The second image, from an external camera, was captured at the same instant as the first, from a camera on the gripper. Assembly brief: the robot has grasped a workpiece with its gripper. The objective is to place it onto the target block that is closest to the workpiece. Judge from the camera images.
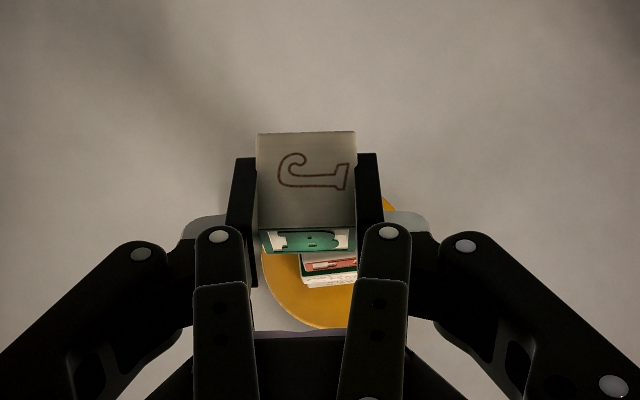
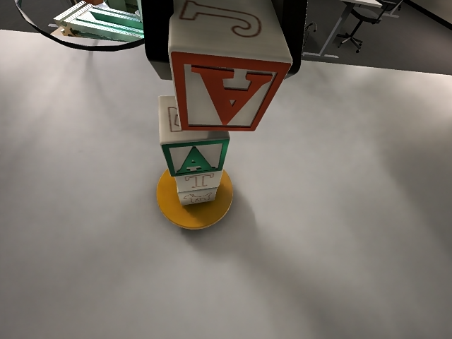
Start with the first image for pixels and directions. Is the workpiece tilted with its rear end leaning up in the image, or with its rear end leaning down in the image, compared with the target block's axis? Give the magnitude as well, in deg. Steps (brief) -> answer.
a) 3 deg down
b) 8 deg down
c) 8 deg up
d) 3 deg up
Lower end at (310, 210)
30 mm back along its center line: (306, 178)
If it were straight, that would be at (307, 191)
The difference has a component of 13.6 px up in the image
At about 3.35 px/mm, that's 13.6 / 3.35 = 4.1 mm
Its rear end leans asin(4.1 / 30) = 8° that way, so its lower end points down in the image
Answer: c
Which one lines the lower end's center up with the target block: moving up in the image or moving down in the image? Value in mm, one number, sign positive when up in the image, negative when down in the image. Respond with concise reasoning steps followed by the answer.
Lower end at (310, 210), target block at (340, 215)
Gap along the axis ≈ 8.0 mm
Pushed straight on, it lands at (310, 214)
Its miss has a component of 0.8 px up in the image
Scale that way ≈ 2.85 px/mm
Offset = 0.8 / 2.85 = 0.3 mm
Answer: -0.3
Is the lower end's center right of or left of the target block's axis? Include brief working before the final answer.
Lower end at (310, 210), target block at (340, 215)
Gap along the axis ≈ 8.0 mm
Pushed straight on, it lands at (310, 214)
Its miss has a component of 29.8 px left
Scale that way ≈ 2.89 px/mm
Offset = 29.8 / 2.89 = 10.3 mm
Answer: left
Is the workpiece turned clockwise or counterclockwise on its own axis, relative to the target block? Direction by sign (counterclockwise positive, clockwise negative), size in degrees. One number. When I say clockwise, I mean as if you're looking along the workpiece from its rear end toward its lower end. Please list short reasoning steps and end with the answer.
Across its lower end, its midline runs from (265, 211) to (355, 208)
Matched to the target block, that would run from (265, 215) to (354, 204)
So it's rolled about 6° clockwise
Answer: -6
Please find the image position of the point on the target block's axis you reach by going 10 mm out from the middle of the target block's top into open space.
(341, 209)
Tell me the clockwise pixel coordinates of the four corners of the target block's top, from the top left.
(291, 177), (377, 167), (390, 253), (302, 264)
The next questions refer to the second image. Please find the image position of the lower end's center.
(216, 102)
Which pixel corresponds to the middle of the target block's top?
(192, 115)
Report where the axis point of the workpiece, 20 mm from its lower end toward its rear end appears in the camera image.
(223, 55)
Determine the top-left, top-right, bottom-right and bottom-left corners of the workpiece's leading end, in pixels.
(180, 74), (245, 79), (255, 132), (180, 131)
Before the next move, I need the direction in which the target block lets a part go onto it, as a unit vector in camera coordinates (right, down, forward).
[-0.14, 0.49, 0.86]
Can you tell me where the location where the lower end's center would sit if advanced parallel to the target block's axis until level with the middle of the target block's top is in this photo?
(214, 116)
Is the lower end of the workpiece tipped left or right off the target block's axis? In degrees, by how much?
1 deg left
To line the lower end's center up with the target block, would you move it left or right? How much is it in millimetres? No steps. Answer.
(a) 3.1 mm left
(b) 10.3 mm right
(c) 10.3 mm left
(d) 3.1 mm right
c
